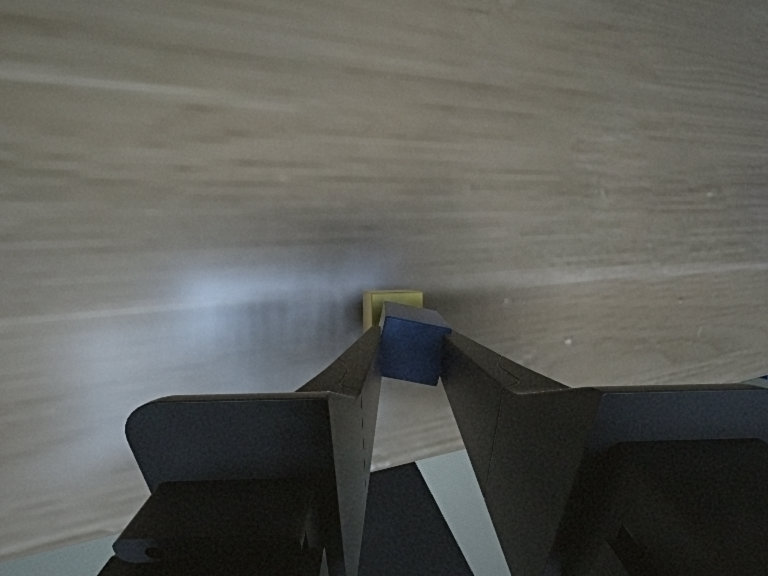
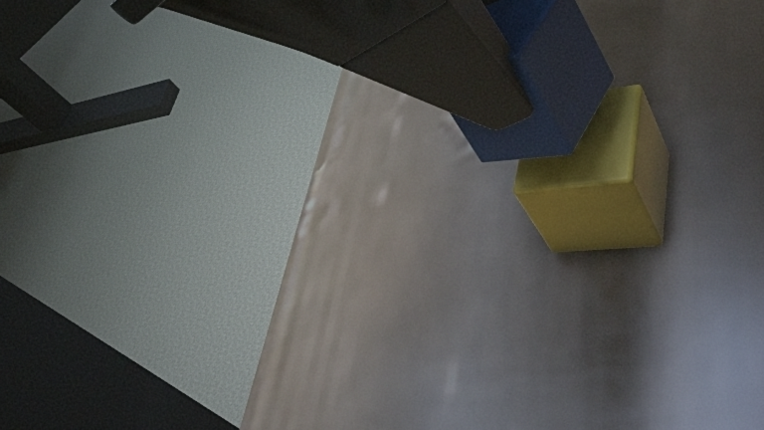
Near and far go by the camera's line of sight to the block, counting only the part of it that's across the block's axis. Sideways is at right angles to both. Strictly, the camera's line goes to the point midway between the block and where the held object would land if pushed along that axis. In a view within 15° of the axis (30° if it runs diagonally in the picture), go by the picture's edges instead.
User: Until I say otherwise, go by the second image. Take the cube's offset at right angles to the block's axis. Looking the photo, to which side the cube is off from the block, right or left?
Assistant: Left
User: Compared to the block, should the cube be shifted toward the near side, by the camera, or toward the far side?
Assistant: Toward the near side, 0.9 mm.
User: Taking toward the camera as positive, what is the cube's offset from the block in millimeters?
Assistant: -0.9 mm
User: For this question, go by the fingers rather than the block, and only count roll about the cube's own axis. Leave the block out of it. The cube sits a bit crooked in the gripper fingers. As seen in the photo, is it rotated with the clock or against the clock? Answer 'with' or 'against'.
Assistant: with
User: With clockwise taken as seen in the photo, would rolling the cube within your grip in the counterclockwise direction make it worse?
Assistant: No
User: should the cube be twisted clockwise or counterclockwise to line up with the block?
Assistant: counterclockwise
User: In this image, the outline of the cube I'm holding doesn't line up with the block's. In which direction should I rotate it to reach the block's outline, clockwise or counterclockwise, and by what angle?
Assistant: Counterclockwise, 12°.
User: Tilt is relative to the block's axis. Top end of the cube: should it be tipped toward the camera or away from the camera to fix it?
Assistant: toward
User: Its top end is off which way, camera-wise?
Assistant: Away from the camera.
